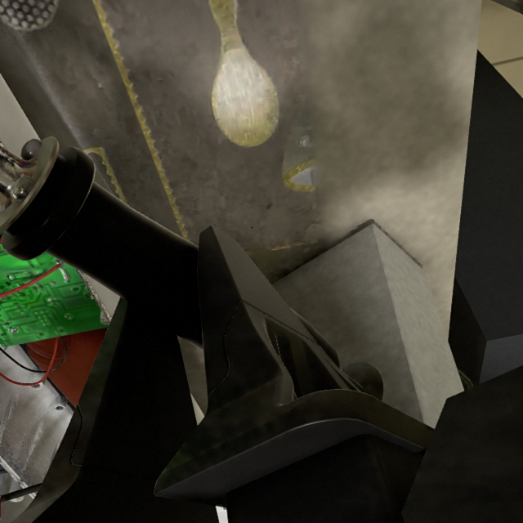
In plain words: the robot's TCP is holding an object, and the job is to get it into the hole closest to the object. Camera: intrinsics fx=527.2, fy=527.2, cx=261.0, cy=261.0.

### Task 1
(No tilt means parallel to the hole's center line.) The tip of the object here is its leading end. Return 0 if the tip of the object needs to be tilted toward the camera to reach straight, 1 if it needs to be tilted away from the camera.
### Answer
0

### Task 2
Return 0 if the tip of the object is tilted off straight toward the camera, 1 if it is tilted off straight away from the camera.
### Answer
1

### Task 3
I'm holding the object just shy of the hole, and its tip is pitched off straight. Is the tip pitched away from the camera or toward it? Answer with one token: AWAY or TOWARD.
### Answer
AWAY

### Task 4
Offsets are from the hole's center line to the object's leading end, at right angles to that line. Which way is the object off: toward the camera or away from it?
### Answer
Toward the camera, 15.5 mm.
